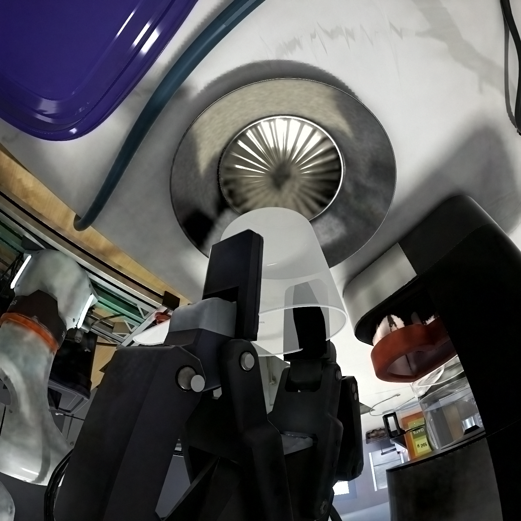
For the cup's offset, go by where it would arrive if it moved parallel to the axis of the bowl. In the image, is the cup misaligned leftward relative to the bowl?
Yes
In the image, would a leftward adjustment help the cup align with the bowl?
No
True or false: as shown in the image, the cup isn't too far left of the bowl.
False
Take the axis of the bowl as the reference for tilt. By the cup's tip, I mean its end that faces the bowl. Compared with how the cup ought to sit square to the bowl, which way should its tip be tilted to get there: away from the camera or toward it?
Away from the camera
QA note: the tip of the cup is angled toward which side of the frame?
Left
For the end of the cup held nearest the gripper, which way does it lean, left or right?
right
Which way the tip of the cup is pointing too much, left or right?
It points too much to the left.
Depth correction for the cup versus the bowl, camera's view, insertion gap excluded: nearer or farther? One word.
nearer
